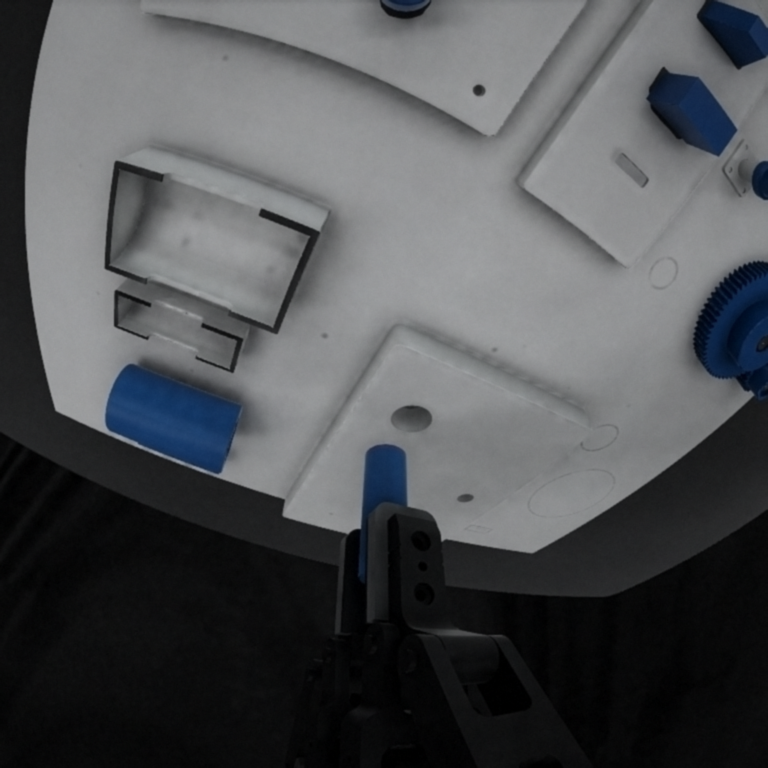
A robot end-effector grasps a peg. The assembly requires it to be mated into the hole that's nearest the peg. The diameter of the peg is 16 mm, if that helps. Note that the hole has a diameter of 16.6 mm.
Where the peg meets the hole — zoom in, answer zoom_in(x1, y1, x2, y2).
zoom_in(300, 340, 470, 510)
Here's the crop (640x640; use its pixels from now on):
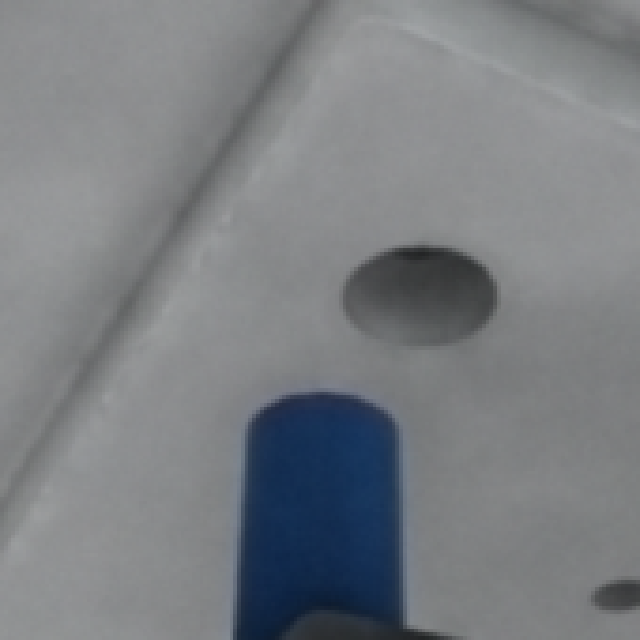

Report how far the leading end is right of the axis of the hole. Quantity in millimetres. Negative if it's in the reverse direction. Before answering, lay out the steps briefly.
Leading end at (322, 436), hole at (419, 300)
Gap along the axis ≈ 16.8 mm
Pushed straight in, it lands at (326, 312)
Its miss has a component of 93.8 px left
Scale that way ≈ 9.15 px/mm
Offset = 93.8 / 9.15 = 10.3 mm
Answer: -10.3

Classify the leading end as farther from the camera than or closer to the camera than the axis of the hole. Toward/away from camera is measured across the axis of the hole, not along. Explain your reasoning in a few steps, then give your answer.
Leading end at (322, 436), hole at (419, 300)
Gap along the axis ≈ 16.8 mm
Pushed straight in, it lands at (326, 312)
Its miss has a component of 11.3 px farther from the camera
Scale that way ≈ 5.98 px/mm
Offset = 11.3 / 5.98 = 1.9 mm
Answer: Farther

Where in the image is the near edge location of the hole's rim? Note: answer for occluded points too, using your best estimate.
(421, 247)

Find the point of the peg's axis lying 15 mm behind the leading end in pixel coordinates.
(320, 561)

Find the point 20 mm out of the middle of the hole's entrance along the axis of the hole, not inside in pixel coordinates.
(424, 450)

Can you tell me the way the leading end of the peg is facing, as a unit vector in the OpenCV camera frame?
[0.02, -0.68, 0.73]

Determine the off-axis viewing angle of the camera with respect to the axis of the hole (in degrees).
49°

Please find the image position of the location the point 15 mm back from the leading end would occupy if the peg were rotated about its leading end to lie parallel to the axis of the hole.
(319, 561)
